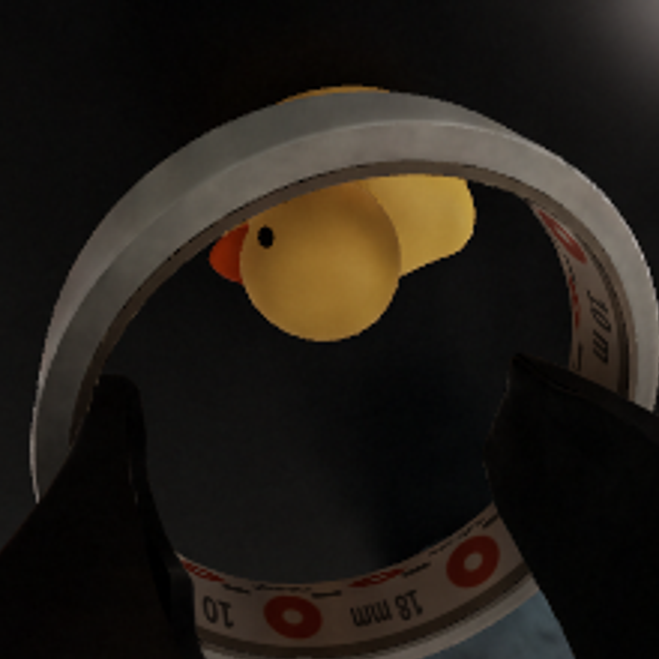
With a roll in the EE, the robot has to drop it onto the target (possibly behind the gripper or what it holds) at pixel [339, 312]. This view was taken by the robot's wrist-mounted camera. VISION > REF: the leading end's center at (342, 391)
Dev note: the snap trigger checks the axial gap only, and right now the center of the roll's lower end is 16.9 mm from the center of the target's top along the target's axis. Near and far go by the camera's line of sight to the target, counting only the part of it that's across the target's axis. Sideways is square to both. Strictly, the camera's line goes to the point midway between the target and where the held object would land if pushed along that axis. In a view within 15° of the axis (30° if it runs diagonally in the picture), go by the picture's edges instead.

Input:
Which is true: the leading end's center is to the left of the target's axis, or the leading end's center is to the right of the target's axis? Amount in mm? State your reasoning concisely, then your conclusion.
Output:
Leading end at (342, 391), target at (339, 312)
Gap along the axis ≈ 16.9 mm
Pushed straight on, it lands at (319, 315)
Its miss has a component of 20.3 px left
Scale that way ≈ 6.1 px/mm
Offset = 20.3 / 6.1 = 3.3 mm
Answer: 3.3 mm left

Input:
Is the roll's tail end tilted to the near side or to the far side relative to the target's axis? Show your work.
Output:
If it were straight, the roll would be seen about 49° from end-on
It's seen about 34° from end-on
Its tail end leans 49 - 34 = 15° to the near side, so its leading end points to the far side
Answer: near side

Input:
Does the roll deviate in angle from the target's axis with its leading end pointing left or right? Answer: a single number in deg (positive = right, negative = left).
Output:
-5

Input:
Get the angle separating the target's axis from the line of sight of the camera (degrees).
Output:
44

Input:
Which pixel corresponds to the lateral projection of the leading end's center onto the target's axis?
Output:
(365, 387)

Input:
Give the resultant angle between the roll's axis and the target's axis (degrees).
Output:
16
